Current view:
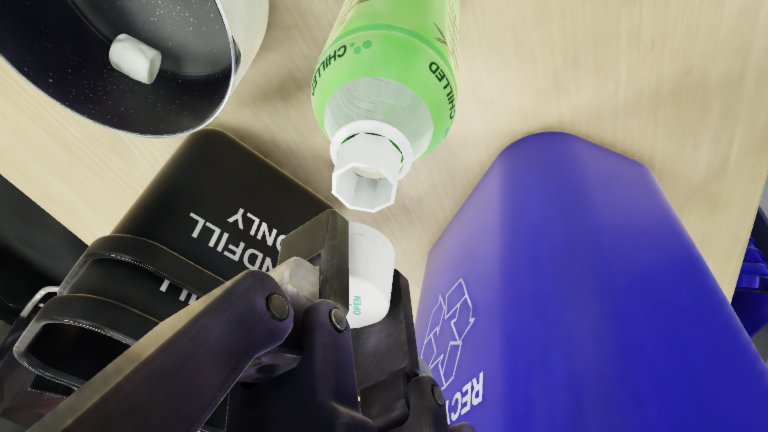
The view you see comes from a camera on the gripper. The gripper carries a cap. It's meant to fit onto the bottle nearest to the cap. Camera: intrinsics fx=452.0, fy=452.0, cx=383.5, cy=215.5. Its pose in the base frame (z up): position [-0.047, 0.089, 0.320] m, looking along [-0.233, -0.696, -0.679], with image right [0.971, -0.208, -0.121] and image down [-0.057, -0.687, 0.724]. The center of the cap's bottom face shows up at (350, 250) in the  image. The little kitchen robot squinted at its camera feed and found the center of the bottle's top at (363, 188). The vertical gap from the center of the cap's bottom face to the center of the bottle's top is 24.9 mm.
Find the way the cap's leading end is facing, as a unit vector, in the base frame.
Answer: [-0.02, -0.01, -1.00]
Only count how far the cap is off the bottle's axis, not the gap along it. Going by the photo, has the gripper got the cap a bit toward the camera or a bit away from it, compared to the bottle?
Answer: A bit away from the camera, 5.2 mm.
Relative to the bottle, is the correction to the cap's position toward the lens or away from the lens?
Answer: Toward the lens
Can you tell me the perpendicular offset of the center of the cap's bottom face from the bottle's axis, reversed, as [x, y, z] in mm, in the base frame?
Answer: [2.0, 4.8, 0.0]
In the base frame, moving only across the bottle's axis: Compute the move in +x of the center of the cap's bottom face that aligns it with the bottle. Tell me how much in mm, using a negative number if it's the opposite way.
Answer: 2.0
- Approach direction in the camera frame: [0.12, -0.72, 0.68]
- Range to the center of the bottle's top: 16.3 cm
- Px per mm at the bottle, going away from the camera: 2.0
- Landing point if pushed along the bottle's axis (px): (361, 198)
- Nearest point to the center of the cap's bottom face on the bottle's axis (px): (352, 241)
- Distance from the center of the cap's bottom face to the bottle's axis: 5.2 mm
